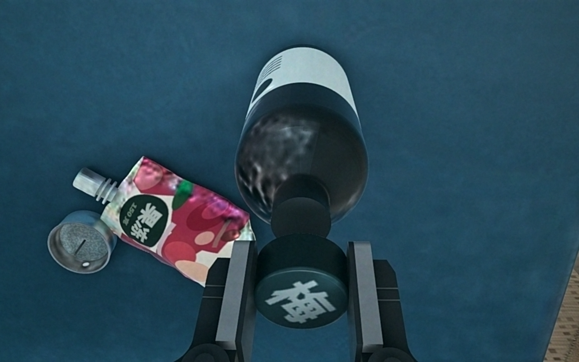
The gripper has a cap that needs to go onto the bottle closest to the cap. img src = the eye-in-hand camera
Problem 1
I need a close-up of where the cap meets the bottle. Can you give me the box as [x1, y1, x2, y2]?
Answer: [180, 110, 410, 340]
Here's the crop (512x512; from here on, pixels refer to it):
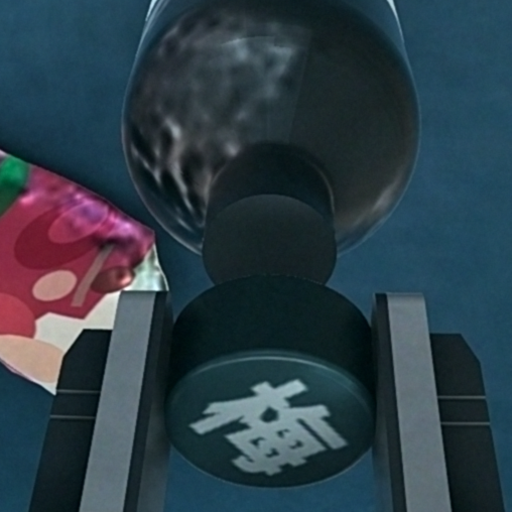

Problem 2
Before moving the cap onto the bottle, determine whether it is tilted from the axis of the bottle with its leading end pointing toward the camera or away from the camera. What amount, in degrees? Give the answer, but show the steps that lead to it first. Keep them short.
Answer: If it were straight, the cap would be seen about 37° from end-on
It's seen about 48° from end-on
Its tail end leans 48 - 37 = 11° away from the camera, so its leading end points toward the camera
Answer: 11 deg toward

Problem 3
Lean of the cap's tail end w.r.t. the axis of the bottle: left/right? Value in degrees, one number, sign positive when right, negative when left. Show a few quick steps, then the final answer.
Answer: Leading end at (272, 345)
10 mm back along its center line: (270, 399)
If it were straight, that would be at (271, 389)
The difference has a component of 0.6 px left
At about 7.18 px/mm, that's 0.6 / 7.18 = 0.1 mm
Its tail end leans asin(0.1 / 10) = 1° that way, so its leading end points right
Answer: -1

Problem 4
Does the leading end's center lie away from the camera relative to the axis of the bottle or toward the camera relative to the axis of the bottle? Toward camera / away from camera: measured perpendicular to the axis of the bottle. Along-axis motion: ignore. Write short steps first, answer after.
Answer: Leading end at (272, 345), bottle at (269, 253)
Gap along the axis ≈ 35.0 mm
Pushed straight on, it lands at (273, 224)
Its miss has a component of 29.1 px toward the camera
Scale that way ≈ 4.86 px/mm
Offset = 29.1 / 4.86 = 6.0 mm
Answer: Toward
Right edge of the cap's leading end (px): (373, 347)
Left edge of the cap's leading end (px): (171, 342)
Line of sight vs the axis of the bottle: 32 deg
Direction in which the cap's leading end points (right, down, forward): [0.04, -0.63, 0.78]
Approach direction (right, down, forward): [0.03, -0.45, 0.89]
